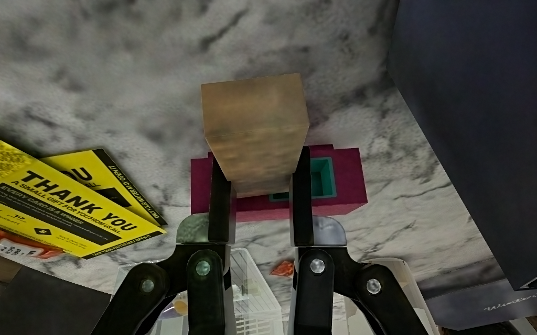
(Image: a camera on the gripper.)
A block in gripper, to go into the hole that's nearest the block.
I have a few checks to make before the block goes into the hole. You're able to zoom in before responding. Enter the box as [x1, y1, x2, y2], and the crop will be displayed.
[160, 10, 400, 250]
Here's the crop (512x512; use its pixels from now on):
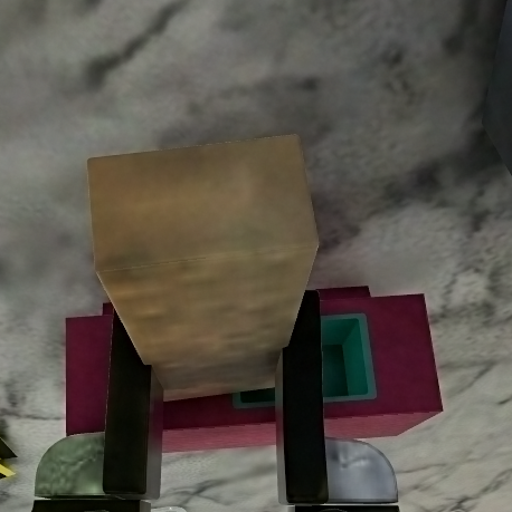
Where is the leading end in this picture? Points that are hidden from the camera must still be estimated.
(215, 362)
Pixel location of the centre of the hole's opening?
(300, 359)
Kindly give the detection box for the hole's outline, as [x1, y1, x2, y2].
[234, 318, 368, 403]
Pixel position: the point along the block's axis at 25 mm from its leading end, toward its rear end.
(212, 329)
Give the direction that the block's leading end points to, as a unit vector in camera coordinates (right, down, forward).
[0.00, 0.29, 0.96]
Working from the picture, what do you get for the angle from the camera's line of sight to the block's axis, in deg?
14
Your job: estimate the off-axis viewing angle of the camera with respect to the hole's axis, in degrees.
15
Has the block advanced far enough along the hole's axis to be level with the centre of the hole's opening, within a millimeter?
Yes
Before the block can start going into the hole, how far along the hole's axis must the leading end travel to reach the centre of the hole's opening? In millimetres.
0.5 mm
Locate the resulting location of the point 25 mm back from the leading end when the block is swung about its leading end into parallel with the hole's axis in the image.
(213, 331)
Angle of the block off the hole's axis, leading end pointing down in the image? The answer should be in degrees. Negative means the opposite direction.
1
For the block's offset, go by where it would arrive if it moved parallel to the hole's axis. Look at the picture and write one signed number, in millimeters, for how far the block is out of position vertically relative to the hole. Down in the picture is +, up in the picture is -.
+0.9 mm
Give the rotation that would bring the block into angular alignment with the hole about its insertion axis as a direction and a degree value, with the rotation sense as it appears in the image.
clockwise 3 deg
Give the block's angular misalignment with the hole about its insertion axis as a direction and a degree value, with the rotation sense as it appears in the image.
anticlockwise 3 deg
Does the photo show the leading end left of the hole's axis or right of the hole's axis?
Left
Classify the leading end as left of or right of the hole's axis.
Left
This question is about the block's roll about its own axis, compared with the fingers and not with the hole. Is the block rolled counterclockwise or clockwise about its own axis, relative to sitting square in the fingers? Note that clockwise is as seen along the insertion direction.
Counterclockwise
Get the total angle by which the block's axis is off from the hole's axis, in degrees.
1
